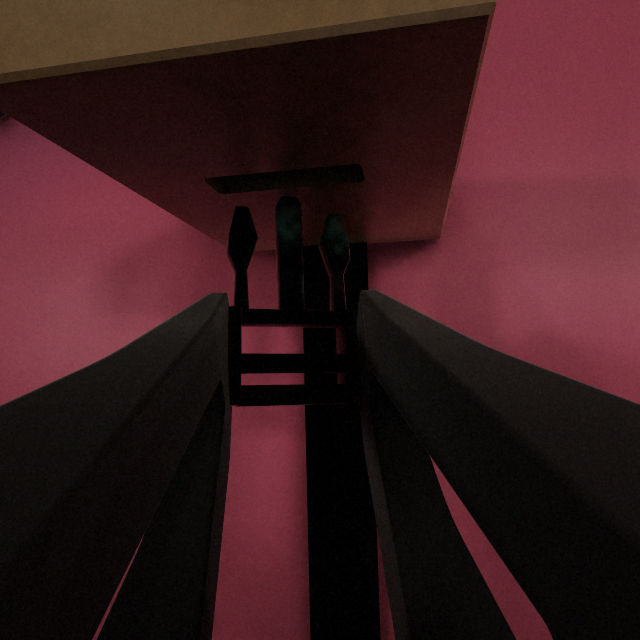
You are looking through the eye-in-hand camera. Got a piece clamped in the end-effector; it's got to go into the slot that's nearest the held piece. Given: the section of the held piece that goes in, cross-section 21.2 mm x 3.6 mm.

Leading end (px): x=288, y=199
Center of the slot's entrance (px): x=285, y=180
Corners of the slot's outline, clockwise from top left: x=201, y=178, x=360, y=163, x=365, y=181, x=220, y=194
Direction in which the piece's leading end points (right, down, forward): [-0.04, -0.98, 0.20]
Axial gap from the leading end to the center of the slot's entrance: 1.0 mm
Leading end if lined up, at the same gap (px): x=285, y=185
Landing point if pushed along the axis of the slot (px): x=288, y=194
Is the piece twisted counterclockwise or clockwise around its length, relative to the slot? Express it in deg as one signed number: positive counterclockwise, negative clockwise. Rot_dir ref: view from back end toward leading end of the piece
-26
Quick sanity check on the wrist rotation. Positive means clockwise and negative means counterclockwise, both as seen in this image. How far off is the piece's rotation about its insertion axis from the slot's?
26°
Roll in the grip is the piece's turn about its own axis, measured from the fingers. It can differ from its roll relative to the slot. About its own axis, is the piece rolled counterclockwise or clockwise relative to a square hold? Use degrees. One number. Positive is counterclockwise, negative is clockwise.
-12
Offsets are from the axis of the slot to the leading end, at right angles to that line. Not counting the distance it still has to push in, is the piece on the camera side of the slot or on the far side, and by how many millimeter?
On the far side, 7.1 mm.
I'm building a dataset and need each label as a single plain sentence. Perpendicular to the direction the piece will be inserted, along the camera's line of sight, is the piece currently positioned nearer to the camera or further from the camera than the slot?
It is positioned further from the camera.
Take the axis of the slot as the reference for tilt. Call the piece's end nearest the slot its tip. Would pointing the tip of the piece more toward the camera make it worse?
No
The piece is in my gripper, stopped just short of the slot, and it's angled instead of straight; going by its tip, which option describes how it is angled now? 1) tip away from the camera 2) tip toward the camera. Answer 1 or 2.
1
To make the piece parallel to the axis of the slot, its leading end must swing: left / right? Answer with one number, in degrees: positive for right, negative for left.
0
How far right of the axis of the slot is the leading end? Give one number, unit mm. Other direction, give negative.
0.4
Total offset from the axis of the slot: 7.1 mm
